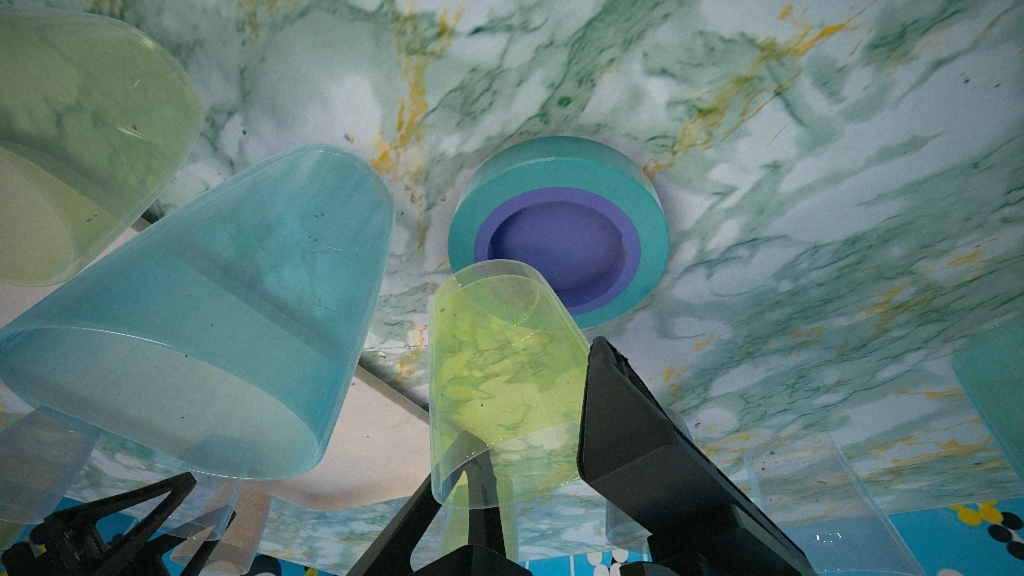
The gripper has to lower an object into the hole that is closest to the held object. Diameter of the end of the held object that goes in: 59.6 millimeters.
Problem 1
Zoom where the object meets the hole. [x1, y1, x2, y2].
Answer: [270, 90, 730, 550]
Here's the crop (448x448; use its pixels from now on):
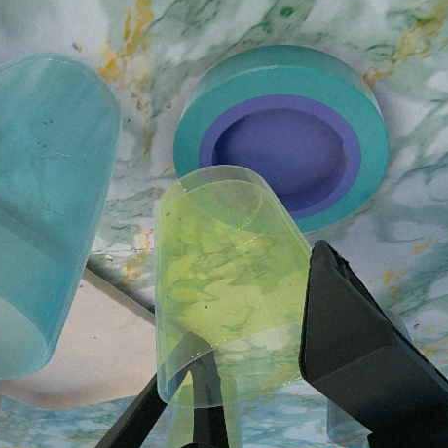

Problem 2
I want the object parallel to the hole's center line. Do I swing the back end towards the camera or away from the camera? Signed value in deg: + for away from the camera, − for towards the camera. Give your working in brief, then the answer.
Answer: If it were straight, the object would be seen about 46° from end-on
It's seen about 51° from end-on
Its back end leans 51 - 46 = 5° away from the camera, so its leading end points towards the camera
Answer: -5

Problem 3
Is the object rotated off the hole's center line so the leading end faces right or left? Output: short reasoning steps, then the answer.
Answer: Leading end at [212, 204]
50 mm back along its center line: [241, 296]
If it were straight, that would be at [198, 294]
The difference has a component of 43.3 px right
At about 2.52 px/mm, that's 43.3 / 2.52 = 17.2 mm
Its back end leans asin(17.2 / 50) = 20° that way, so its leading end points left
Answer: left

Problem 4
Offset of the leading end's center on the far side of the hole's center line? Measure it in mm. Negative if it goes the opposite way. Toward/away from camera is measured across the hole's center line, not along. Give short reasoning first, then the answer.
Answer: Leading end at [212, 204], hole at [278, 166]
Gap along the axis ≈ 9.3 mm
Pushed straight in, it lands at [215, 191]
Its miss has a component of 30.4 px away from the camera
Scale that way ≈ 1.55 px/mm
Offset = 30.4 / 1.55 = 19.6 mm
Answer: 19.6

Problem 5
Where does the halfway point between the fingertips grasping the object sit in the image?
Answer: [257, 301]

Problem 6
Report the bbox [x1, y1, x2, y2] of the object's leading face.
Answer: [156, 162, 266, 239]

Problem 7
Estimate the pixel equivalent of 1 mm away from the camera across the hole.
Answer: 1.7

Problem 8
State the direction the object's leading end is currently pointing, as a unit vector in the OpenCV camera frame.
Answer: [-0.27, -0.72, 0.64]
